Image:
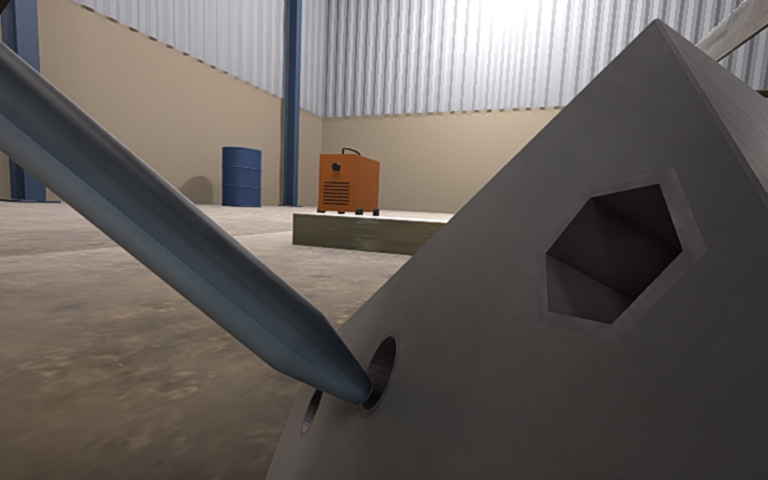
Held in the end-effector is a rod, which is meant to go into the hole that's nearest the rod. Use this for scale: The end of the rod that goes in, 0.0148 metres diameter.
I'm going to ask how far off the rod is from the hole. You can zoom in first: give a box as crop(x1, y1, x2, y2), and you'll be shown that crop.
crop(50, 130, 400, 480)
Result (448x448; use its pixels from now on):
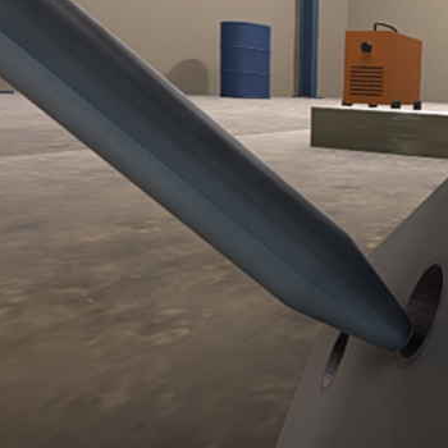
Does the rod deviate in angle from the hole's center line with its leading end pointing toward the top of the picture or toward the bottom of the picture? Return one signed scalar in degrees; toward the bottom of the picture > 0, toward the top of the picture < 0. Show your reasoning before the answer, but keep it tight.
Leading end at (404, 339)
50 mm back along its center line: (168, 145)
If it were straight, that would be at (108, 223)
The difference has a component of 95.7 px toward the top of the picture
At about 6.93 px/mm, that's 95.7 / 6.93 = 13.8 mm
Its back end leans asin(13.8 / 50) = 16° that way, so its leading end points toward the bottom of the picture
Answer: 16
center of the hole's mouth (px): (420, 309)
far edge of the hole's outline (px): (407, 305)
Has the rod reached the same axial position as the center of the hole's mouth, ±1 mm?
yes
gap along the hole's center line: 0.7 mm
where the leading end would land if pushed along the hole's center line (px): (408, 340)
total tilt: 16 degrees
